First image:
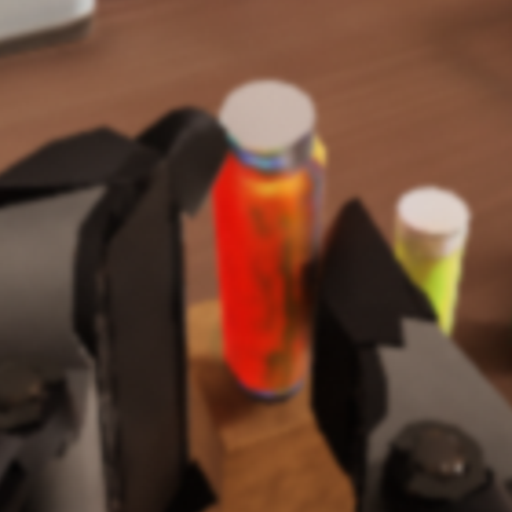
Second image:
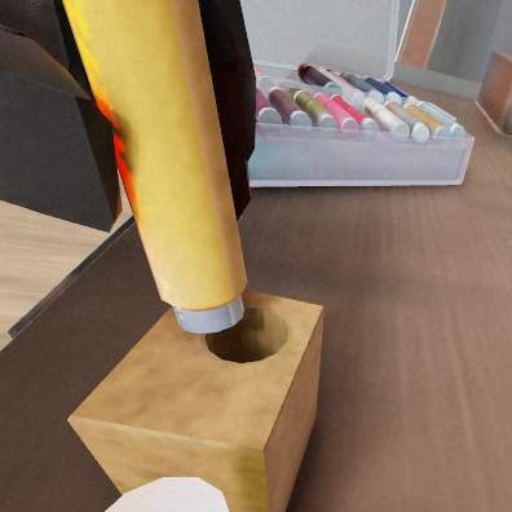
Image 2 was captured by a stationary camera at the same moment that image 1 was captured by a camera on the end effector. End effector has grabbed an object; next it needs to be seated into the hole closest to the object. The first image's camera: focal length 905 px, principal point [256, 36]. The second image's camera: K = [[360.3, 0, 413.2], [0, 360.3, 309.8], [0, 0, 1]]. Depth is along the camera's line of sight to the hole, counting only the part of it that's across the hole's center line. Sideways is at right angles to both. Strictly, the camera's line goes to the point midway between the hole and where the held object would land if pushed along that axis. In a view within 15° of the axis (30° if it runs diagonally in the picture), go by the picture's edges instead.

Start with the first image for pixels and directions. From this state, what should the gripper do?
Swing the object's back end 3 deg right and 10 deg away from the camera, pivoting on its bottom. Move the object 0.26 cm left and 0.75 cm away from the camera. Then push it straight in.
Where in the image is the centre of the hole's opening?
[258, 341]
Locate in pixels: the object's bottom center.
[270, 371]
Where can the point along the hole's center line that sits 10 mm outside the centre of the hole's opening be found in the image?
[261, 302]
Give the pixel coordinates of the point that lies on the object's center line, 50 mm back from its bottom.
[268, 180]
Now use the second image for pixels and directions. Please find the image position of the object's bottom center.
[212, 316]
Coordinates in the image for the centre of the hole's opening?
[248, 333]
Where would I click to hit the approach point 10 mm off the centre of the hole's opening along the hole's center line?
[244, 297]
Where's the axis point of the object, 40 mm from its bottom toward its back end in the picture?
[156, 93]
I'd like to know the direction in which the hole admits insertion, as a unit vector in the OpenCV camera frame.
[-0.22, 0.74, 0.64]
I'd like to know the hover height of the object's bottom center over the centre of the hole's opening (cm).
0.16 cm
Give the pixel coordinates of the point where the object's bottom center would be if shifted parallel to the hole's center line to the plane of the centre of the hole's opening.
[213, 321]
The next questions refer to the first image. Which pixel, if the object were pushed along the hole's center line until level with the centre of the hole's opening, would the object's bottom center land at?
[269, 377]
